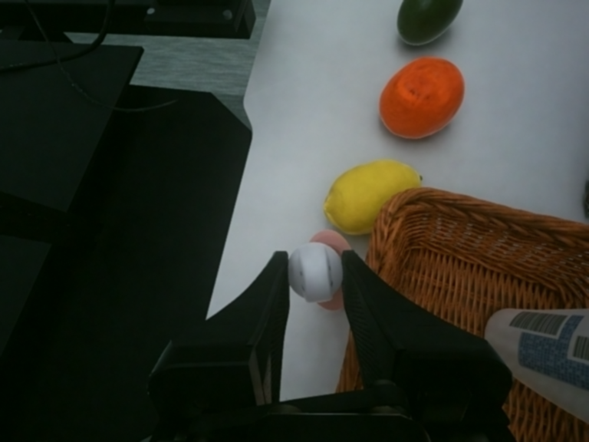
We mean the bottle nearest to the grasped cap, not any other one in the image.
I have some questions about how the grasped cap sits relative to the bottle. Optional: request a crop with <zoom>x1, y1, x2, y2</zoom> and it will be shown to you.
<zoom>250, 210, 380, 340</zoom>
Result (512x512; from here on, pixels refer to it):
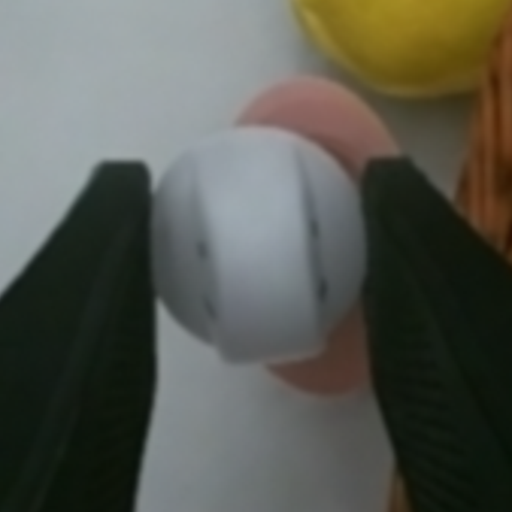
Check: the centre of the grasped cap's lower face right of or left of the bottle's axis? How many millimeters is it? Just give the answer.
left, 8.6 mm
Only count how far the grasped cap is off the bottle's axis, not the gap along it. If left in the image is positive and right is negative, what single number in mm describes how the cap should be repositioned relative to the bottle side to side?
-8.6 mm
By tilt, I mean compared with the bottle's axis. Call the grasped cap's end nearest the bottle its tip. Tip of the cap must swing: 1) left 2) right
2
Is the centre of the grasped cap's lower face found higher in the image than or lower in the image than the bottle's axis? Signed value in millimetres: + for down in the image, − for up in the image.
6.5
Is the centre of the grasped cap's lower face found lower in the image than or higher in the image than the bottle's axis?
lower
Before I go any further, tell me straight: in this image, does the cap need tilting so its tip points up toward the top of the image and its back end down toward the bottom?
No
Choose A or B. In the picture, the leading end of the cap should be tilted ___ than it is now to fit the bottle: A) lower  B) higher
A
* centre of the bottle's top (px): [317, 190]
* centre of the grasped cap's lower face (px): [253, 233]
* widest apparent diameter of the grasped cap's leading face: 218 px
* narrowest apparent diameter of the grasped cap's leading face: 211 px
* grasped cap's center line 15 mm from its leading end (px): [262, 271]
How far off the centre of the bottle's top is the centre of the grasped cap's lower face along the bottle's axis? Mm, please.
Unclear when looking along the axis: roughly 0 to 12 mm. A look from the side would help.
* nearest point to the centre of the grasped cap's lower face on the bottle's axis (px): [319, 182]
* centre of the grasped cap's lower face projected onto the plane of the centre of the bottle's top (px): [255, 239]
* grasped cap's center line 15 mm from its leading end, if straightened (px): [250, 220]
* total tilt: 22.5 deg
